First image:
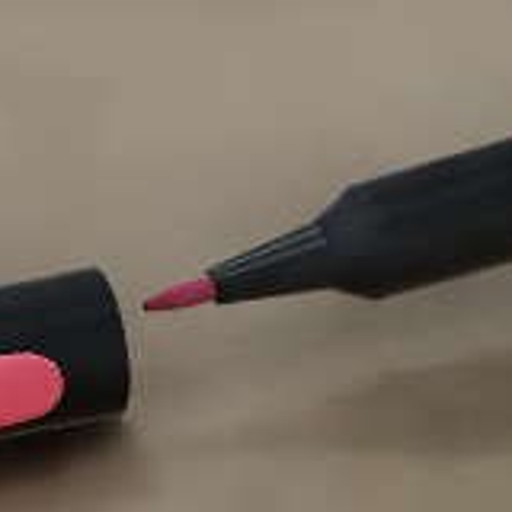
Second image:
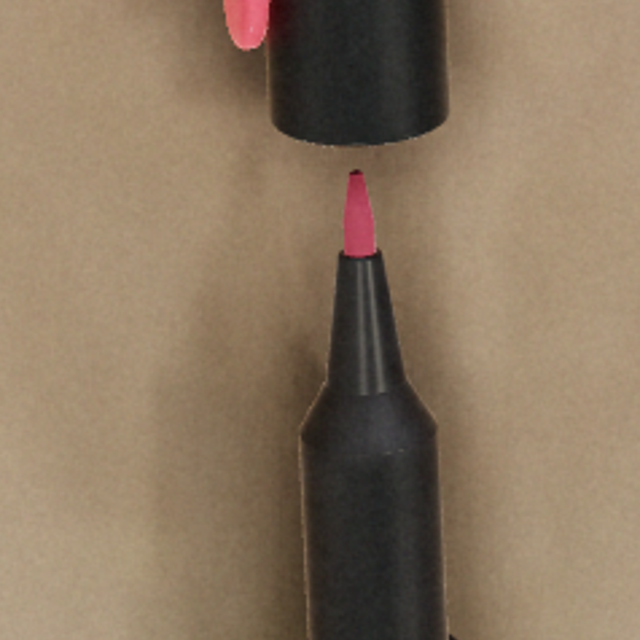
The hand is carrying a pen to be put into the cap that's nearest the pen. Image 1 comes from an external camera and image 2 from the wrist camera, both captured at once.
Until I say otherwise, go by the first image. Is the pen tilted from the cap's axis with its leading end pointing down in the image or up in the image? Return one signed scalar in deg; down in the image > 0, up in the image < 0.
5
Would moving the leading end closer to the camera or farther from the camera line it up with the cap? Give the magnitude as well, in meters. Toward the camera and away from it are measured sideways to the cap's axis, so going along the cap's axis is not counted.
Farther, 0.0019 m
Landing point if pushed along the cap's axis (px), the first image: (110, 314)
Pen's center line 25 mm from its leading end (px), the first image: (477, 209)
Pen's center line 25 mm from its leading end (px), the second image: (374, 560)
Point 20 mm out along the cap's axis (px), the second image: (373, 416)
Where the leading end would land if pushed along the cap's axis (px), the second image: (354, 131)
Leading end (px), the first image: (142, 307)
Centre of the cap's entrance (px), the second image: (360, 115)
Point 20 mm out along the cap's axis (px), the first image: (374, 286)
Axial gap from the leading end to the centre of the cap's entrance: 0.0024 m
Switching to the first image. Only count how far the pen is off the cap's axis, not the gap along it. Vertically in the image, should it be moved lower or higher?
Lower
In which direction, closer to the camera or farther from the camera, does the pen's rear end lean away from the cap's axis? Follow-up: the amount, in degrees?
Closer, 3°
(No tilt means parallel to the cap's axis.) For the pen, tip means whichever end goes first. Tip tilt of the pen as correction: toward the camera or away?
As correction, the tip should be tilted 3° toward the camera.
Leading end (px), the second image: (355, 169)
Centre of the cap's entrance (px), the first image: (108, 340)
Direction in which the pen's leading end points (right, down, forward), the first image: [-0.96, 0.28, -0.03]
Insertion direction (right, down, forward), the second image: [-0.05, -0.93, -0.37]
